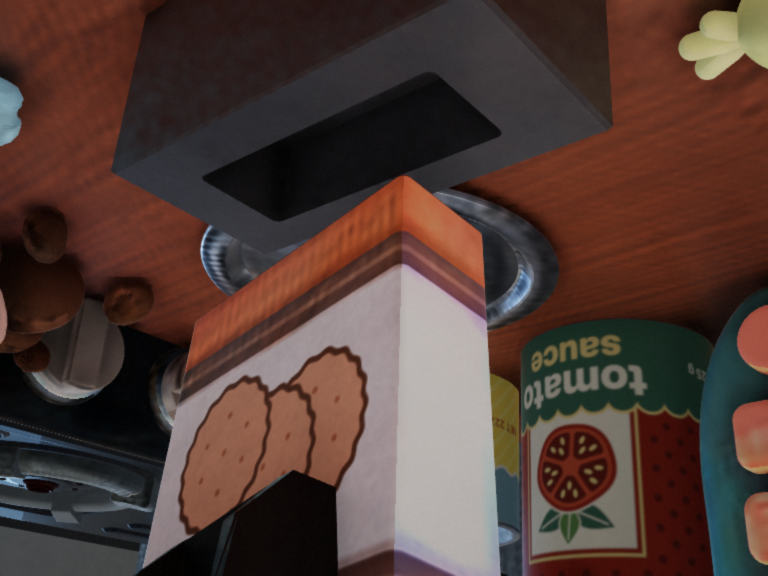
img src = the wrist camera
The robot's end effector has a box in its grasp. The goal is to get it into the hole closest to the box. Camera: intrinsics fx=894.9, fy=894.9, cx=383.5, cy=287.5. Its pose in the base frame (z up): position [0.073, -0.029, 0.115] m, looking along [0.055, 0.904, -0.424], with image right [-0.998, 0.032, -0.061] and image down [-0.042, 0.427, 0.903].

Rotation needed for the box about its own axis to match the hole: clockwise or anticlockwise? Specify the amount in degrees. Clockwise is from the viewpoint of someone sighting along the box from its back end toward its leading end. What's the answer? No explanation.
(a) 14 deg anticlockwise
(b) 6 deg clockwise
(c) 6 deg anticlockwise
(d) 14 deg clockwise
b
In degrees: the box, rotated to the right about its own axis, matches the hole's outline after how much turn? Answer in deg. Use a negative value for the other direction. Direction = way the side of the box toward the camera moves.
+6
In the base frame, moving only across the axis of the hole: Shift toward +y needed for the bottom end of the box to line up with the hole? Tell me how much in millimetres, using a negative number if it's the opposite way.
-1.9
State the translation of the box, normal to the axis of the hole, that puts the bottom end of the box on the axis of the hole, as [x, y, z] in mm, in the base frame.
[-0.5, -1.9, 0.0]
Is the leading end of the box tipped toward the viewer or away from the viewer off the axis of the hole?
away
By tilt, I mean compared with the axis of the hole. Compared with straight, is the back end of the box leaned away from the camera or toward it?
Toward the camera
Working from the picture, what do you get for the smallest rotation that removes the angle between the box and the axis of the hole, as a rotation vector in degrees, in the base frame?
[-15, 2, 0]
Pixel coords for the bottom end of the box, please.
(330, 276)
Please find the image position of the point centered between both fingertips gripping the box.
(333, 567)
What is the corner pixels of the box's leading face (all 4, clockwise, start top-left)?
(193, 317), (404, 166), (485, 230), (273, 362)
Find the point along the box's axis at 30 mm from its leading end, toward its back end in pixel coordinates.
(314, 447)
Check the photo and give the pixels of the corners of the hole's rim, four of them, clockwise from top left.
(198, 177), (431, 69), (505, 134), (277, 223)
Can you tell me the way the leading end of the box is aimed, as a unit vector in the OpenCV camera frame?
[0.03, -0.76, 0.65]
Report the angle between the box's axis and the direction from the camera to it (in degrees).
49 deg
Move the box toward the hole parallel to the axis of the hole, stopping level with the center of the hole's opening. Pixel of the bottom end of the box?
(341, 163)
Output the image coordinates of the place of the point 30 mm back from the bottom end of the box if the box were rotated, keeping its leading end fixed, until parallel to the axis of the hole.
(311, 469)
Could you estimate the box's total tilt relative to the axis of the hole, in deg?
15 deg
